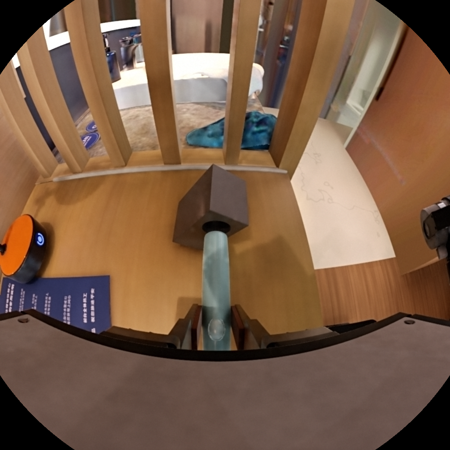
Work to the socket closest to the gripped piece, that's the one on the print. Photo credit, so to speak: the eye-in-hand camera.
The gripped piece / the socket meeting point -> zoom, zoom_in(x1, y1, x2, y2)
zoom_in(160, 190, 290, 320)
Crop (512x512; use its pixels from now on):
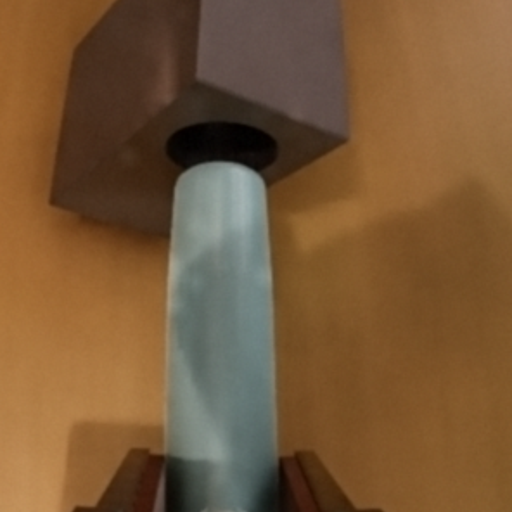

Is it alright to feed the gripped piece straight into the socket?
Not yet. Shift the gripped piece 3.1 mm farther from the camera. Then guide it straight in.

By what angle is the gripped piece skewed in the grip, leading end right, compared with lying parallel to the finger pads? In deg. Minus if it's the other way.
-0.9
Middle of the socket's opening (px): (222, 151)
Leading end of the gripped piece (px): (220, 177)
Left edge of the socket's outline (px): (164, 149)
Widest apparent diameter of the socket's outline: 114 px
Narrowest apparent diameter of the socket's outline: 54 px
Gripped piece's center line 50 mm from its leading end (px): (220, 404)
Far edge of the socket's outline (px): (221, 176)
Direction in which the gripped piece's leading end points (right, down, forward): [-0.02, -0.87, 0.49]
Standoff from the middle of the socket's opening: 8.4 mm
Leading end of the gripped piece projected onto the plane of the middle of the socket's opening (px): (221, 144)
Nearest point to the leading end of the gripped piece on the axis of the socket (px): (221, 183)
